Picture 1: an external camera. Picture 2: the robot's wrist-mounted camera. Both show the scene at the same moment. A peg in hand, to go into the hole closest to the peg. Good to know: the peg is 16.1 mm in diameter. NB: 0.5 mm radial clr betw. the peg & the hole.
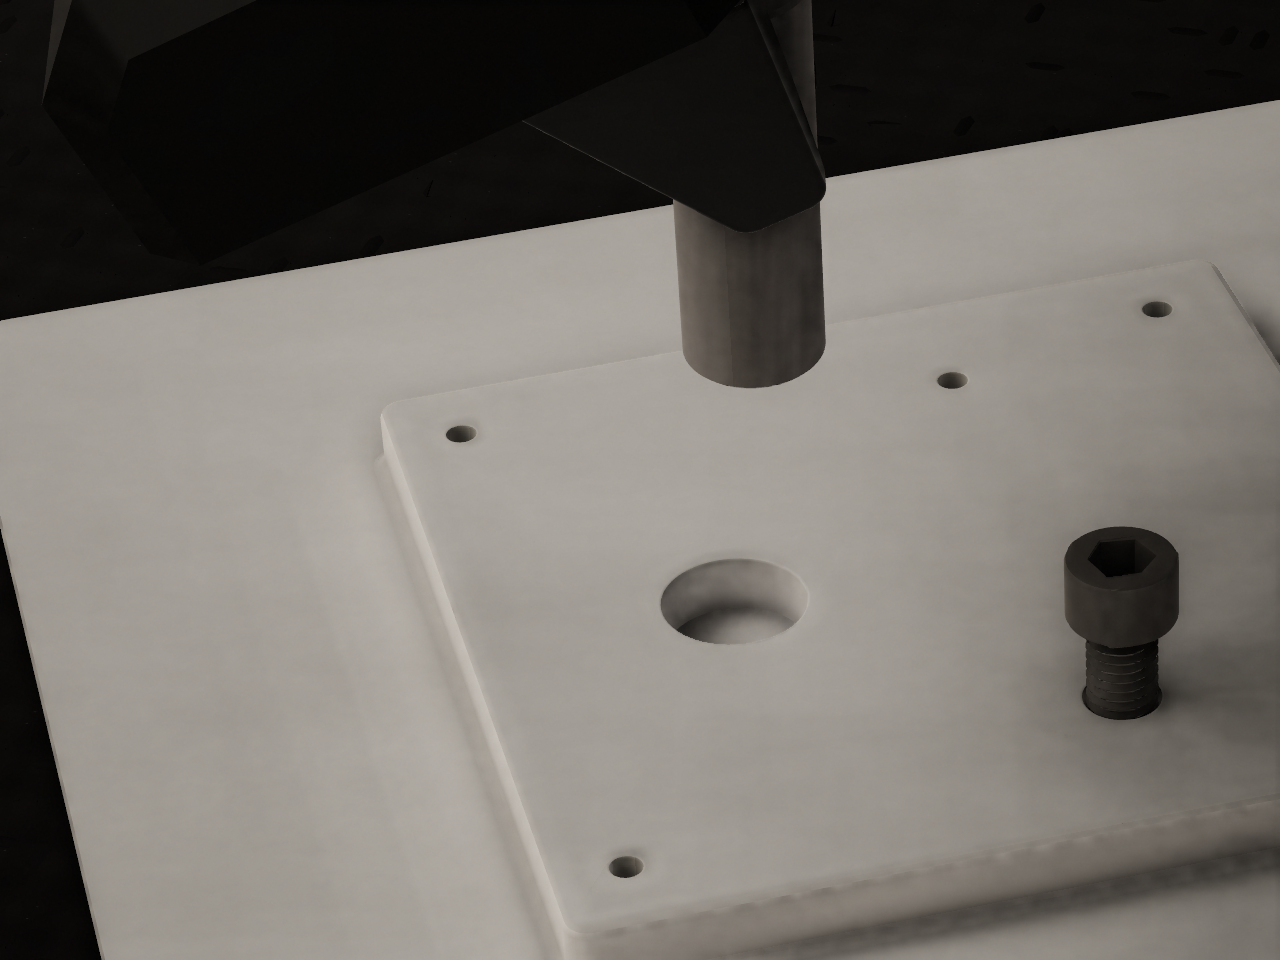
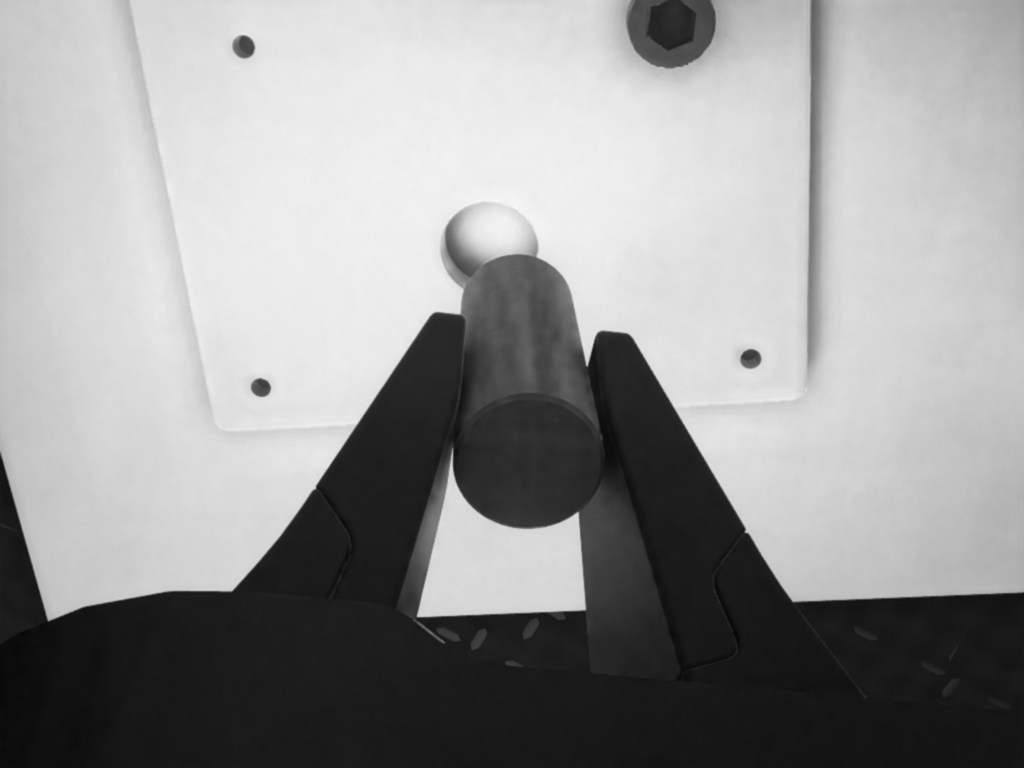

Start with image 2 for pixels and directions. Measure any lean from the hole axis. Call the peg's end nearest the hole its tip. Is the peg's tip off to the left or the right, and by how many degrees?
The left, 5°

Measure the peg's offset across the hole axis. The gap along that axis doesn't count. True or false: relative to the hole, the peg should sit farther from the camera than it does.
True

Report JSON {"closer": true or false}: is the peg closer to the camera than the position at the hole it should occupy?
{"closer": true}

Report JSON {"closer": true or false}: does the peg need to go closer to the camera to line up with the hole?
{"closer": false}

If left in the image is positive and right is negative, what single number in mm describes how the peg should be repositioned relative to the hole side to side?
+6.1 mm
